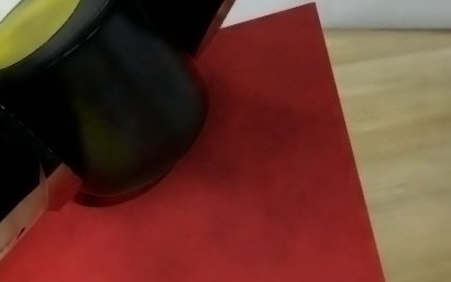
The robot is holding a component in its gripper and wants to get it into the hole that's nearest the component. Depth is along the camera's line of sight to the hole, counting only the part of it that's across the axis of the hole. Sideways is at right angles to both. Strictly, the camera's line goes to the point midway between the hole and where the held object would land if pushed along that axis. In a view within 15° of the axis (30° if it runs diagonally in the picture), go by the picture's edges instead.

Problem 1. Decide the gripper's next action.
Tilt the component's rear end 2° right and 6° towards the camera, pivoting on its leading end. Shift the component 3.9 mm left and 7.9 mm away from the camera. Then guide it straight in.
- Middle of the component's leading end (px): (128,122)
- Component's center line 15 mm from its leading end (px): (84,67)
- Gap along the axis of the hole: 8.2 mm
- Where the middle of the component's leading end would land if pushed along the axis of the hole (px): (144,145)
